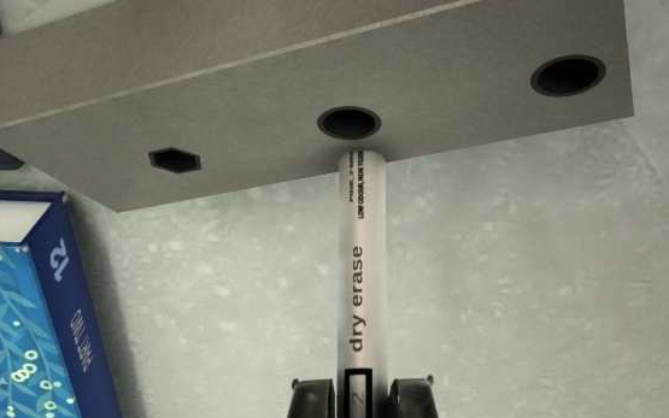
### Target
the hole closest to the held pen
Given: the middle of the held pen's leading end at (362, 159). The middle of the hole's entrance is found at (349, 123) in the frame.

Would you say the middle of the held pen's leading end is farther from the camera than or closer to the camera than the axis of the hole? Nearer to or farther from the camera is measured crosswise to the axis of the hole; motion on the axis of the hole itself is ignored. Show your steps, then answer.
Leading end at (362, 159), hole at (349, 123)
Gap along the axis ≈ 2.0 mm
Pushed straight in, it lands at (362, 150)
Its miss has a component of 27.1 px farther from the camera
Scale that way ≈ 2.36 px/mm
Offset = 27.1 / 2.36 = 11.5 mm
Answer: farther

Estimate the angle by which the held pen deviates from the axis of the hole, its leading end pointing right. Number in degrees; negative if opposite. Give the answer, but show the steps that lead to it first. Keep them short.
Leading end at (362, 159)
50 mm back along its center line: (362, 385)
If it were straight, that would be at (360, 384)
The difference has a component of 1.7 px right
At about 5.03 px/mm, that's 1.7 / 5.03 = 0.3 mm
Its back end leans asin(0.3 / 50) = 0° that way
Answer: 0
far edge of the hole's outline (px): (349, 136)
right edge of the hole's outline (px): (375, 123)
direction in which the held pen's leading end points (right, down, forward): [0.01, -0.95, 0.30]
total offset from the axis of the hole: 11.8 mm
